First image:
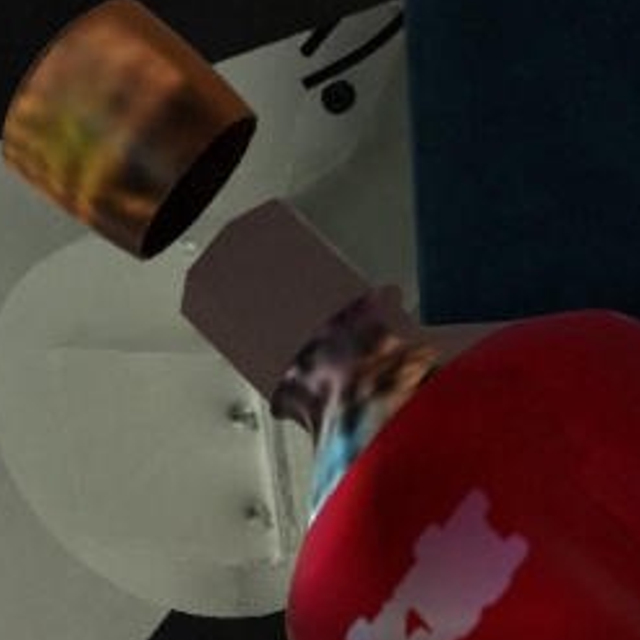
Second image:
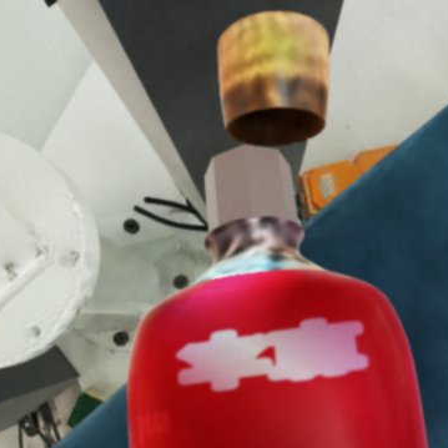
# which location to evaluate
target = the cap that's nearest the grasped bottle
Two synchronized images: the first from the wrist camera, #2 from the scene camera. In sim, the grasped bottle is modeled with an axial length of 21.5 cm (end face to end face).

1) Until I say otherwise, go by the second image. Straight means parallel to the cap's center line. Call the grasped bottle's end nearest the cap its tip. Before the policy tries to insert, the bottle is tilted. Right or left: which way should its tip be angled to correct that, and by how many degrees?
Right, 4 degrees

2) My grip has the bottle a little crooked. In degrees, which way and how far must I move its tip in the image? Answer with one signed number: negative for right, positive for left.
-4°

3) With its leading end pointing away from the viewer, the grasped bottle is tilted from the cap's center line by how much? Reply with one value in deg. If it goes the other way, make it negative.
17

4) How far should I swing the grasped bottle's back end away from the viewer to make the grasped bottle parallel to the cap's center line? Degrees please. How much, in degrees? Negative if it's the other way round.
17

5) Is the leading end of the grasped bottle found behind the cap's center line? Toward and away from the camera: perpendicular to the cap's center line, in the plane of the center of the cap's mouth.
yes

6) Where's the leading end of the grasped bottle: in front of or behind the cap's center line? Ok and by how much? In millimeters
5.4 mm behind
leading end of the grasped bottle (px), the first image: x=239, y=260
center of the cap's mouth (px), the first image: x=198, y=188
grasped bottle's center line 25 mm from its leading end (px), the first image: x=348, y=367
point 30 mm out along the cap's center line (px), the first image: x=355, y=317
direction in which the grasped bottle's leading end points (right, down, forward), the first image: [-0.69, -0.68, 0.24]
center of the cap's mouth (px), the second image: x=275, y=128
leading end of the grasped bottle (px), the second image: x=247, y=171
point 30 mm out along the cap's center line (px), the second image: x=278, y=235
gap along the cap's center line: 10.1 mm
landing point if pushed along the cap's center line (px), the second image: x=246, y=137
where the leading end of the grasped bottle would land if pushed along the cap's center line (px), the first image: x=189, y=219

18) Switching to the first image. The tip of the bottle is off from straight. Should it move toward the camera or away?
toward

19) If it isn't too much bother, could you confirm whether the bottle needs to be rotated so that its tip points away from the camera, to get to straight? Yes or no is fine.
No
